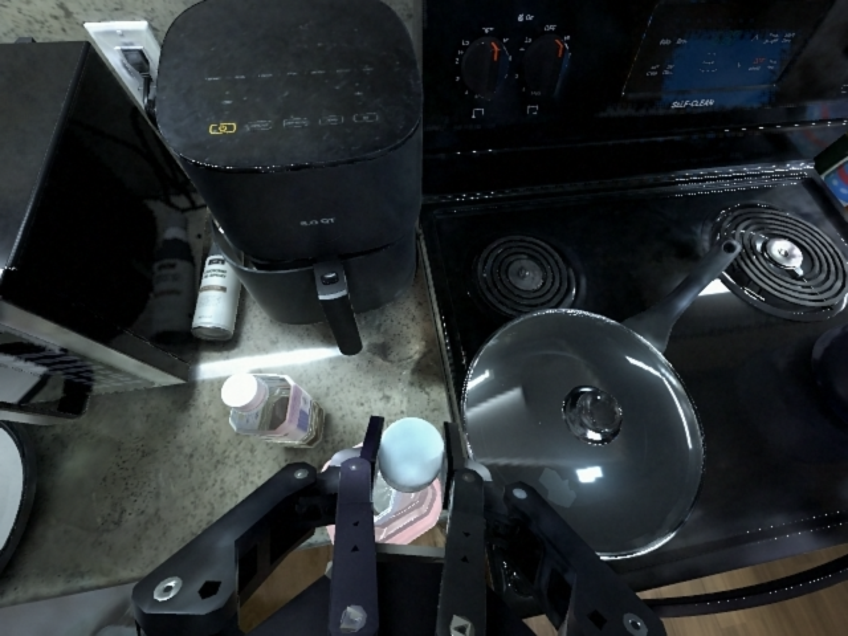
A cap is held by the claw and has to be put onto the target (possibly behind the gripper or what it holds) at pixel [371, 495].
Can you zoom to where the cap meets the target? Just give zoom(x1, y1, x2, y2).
zoom(340, 370, 520, 550)
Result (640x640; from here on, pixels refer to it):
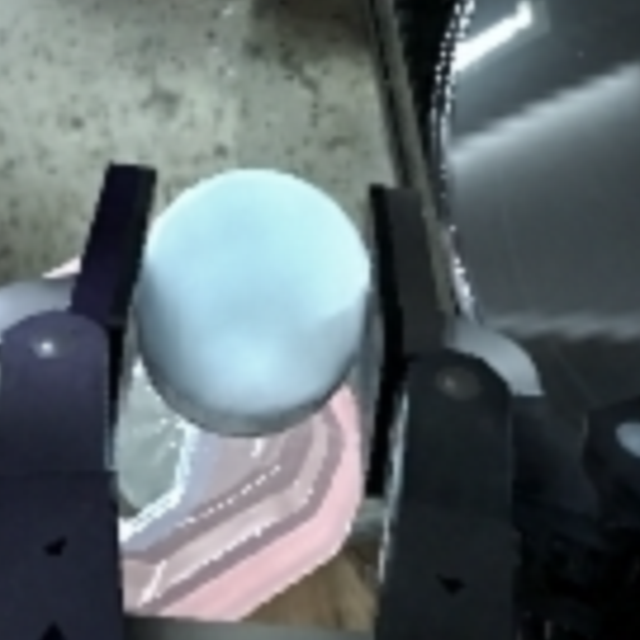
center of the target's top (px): [111, 446]
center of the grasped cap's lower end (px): [248, 315]
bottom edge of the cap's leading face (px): [247, 441]

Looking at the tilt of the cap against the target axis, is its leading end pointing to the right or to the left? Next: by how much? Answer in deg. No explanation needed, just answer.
left, 1°

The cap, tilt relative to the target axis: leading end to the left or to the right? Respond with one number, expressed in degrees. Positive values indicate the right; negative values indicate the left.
-1

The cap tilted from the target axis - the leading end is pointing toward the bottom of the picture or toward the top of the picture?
down

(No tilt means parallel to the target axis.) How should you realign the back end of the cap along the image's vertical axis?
Tilt it down

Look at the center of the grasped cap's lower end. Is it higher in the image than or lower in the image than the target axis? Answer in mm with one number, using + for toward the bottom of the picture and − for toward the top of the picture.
-17.8

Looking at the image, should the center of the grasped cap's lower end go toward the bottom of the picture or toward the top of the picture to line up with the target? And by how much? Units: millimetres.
down, 17.8 mm
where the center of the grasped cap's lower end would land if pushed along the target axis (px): [246, 326]
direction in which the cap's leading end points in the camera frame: [-0.07, 0.48, 0.88]
